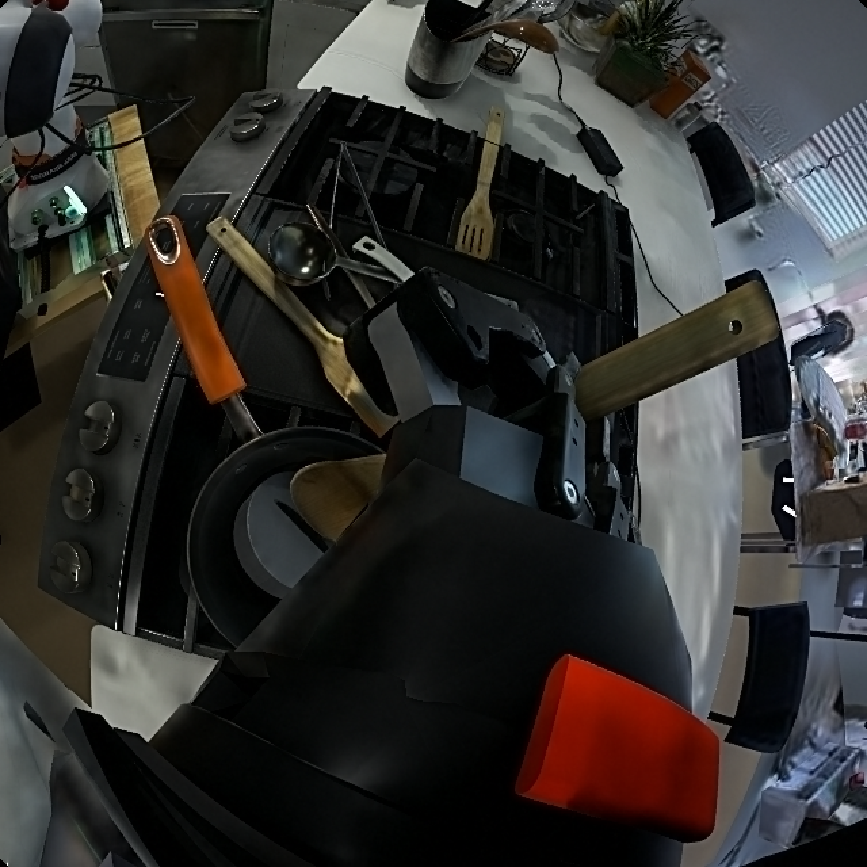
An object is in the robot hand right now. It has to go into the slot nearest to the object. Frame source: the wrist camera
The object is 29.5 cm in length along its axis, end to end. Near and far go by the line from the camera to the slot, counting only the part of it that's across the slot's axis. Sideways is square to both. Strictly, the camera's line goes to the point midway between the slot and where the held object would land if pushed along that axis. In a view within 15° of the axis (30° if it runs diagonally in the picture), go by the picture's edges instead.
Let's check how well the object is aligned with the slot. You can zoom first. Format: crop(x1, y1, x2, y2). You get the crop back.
crop(260, 460, 410, 610)
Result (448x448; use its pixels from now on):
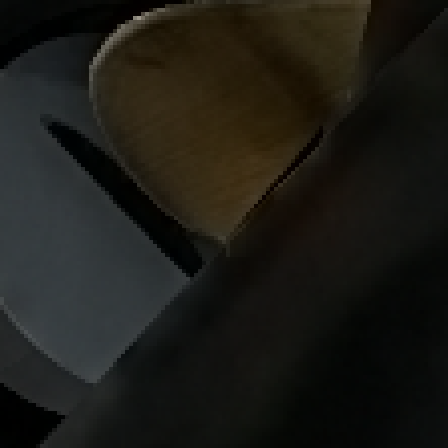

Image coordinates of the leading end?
(135, 170)

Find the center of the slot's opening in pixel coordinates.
(141, 207)

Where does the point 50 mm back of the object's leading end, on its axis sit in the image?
(262, 117)

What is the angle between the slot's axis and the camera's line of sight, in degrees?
35°

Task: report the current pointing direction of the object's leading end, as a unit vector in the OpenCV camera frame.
[-0.75, 0.36, 0.55]

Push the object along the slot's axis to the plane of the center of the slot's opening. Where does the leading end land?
(125, 178)

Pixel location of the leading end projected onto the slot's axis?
(152, 200)

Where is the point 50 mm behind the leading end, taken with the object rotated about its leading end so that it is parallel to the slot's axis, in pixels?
(245, 88)

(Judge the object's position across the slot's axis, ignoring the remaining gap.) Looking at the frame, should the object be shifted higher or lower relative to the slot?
Lower

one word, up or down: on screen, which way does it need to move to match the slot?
down

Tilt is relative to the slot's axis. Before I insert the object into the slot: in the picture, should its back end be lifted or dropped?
Lifted

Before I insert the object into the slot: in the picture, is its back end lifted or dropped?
Dropped
